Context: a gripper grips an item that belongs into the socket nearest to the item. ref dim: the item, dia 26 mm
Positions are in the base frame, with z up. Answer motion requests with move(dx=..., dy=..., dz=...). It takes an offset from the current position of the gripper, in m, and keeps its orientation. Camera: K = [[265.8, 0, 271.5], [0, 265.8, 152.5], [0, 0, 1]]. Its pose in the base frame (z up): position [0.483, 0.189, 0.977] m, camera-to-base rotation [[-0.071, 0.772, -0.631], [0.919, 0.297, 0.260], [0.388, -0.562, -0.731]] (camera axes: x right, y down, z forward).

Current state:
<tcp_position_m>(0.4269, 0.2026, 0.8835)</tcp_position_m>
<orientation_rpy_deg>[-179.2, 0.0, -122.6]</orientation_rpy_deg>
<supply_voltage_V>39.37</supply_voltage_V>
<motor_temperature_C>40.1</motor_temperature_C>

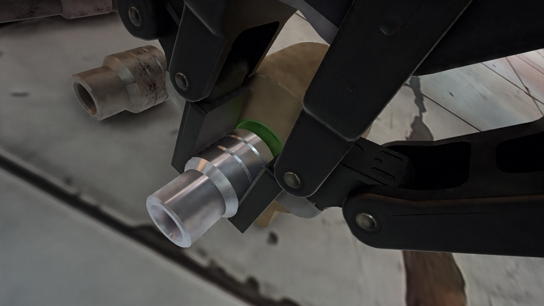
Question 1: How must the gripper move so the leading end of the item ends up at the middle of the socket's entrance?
move(dx=-0.0017, dy=0.0021, dz=0.0027)
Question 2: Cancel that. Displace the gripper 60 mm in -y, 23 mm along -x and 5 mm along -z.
move(dx=-0.0230, dy=-0.0600, dz=-0.0050)
